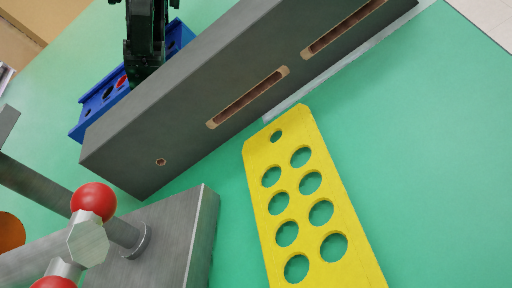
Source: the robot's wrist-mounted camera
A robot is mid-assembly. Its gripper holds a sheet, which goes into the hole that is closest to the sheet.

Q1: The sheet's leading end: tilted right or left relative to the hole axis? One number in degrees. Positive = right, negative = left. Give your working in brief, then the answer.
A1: Leading end at [271, 123]
50 mm back along its center line: [288, 176]
If it were straight, that would be at [287, 177]
The difference has a component of 0.9 px right
At about 1.78 px/mm, that's 0.9 / 1.78 = 0.5 mm
Its tail end leans asin(0.5 / 50) = 1° that way, so its leading end points left
=> -1
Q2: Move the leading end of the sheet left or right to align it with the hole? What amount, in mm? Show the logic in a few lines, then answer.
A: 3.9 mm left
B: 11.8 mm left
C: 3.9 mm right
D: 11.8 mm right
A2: Leading end at [271, 123], hole at [246, 98]
Gap along the axis ≈ 16.4 mm
Pushed straight in, it lands at [267, 108]
Its miss has a component of 17.7 px right
Scale that way ≈ 1.5 px/mm
Offset = 17.7 / 1.5 = 11.8 mm
=> B
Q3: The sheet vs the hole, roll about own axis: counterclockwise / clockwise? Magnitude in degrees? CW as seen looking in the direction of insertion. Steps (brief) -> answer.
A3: Across its leading end, its midline runs from [244, 143] to [301, 102]
Matched to the hole, that would run from [244, 143] to [300, 102]
So it's rolled about 0°
=> 0°
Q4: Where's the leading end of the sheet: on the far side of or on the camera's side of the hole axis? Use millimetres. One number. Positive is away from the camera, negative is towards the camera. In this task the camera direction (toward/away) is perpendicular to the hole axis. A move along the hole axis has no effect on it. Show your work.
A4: Leading end at [271, 123], hole at [246, 98]
Gap along the axis ≈ 16.4 mm
Pushed straight in, it lands at [267, 108]
Its miss has a component of 15.2 px away from the camera
Scale that way ≈ 1.21 px/mm
Offset = 15.2 / 1.21 = 12.6 mm
=> 12.6
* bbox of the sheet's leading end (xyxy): [242, 101, 302, 144]
